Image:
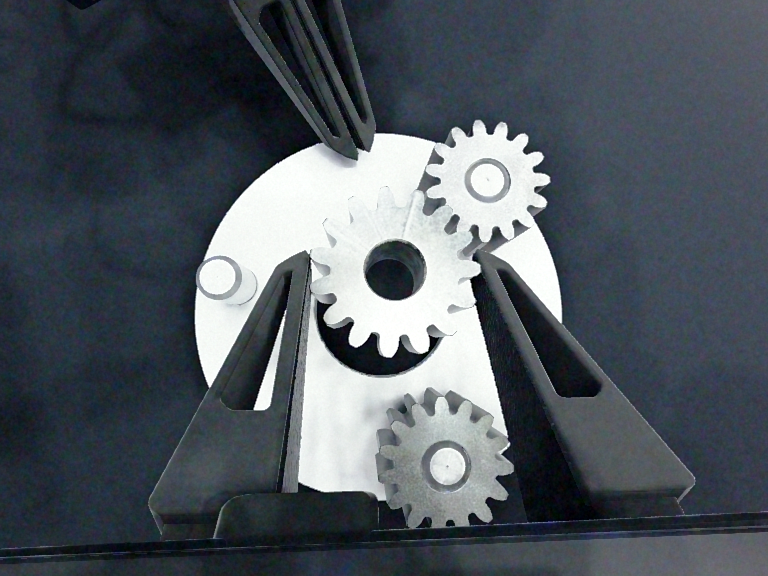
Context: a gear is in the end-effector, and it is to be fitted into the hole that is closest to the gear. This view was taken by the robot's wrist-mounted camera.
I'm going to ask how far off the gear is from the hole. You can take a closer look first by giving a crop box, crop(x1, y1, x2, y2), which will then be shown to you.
crop(230, 150, 500, 420)
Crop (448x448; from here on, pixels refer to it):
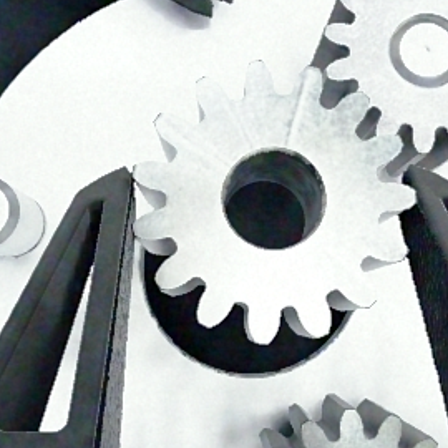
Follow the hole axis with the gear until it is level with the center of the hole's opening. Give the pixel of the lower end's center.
(254,239)
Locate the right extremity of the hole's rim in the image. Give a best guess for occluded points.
(363,264)
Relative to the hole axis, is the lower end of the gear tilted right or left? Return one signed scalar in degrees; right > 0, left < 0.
0
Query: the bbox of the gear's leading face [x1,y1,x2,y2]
[148, 108, 379, 338]
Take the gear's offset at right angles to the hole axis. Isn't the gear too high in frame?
Yes
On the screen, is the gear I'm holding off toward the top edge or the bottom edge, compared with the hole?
top
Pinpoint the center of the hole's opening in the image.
(252,263)
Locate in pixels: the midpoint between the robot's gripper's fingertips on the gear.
(268,182)
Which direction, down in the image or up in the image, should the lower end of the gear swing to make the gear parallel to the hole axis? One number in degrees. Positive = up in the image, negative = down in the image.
1
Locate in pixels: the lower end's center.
(263,221)
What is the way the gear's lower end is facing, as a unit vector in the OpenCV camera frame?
[-0.05, 0.12, 0.99]
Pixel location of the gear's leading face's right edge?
(379,222)
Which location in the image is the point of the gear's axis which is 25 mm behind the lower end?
(273,199)
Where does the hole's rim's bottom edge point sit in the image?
(252,377)
